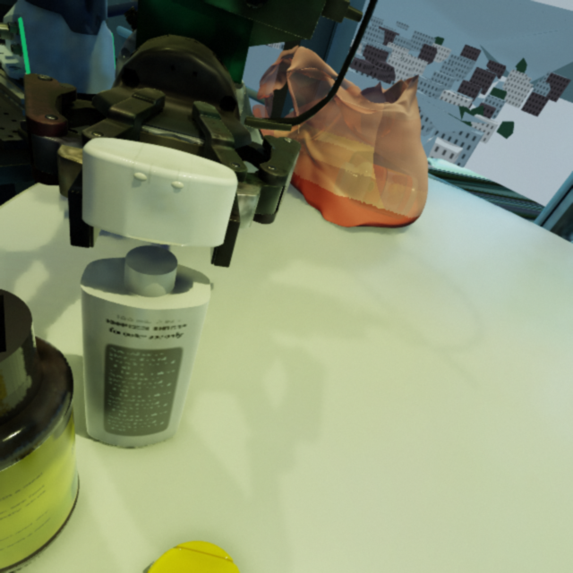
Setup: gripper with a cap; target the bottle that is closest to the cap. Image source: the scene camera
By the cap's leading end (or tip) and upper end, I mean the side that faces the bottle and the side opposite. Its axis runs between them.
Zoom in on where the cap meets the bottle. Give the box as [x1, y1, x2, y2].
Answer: [30, 120, 260, 350]
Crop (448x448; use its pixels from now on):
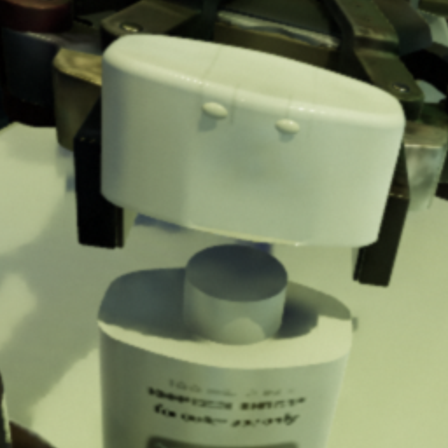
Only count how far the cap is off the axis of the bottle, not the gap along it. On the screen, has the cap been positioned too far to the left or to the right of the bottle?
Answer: It has been positioned too far to the right.
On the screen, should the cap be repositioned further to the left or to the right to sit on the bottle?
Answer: It should be repositioned further to the left.
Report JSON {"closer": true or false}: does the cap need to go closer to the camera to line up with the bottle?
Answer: {"closer": true}
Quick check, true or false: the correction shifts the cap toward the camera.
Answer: True
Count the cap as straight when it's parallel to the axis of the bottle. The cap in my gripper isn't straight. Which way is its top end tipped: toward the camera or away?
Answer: Away from the camera.
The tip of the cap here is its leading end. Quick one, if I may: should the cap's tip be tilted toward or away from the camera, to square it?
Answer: Away
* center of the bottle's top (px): (237, 271)
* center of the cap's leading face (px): (249, 204)
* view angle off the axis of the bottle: 53°
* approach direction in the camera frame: [-0.29, 0.76, 0.59]
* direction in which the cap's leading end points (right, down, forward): [-0.27, 0.84, 0.47]
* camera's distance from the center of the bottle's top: 14.7 cm
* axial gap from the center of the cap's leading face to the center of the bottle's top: 13 mm
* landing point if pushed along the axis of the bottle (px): (242, 264)
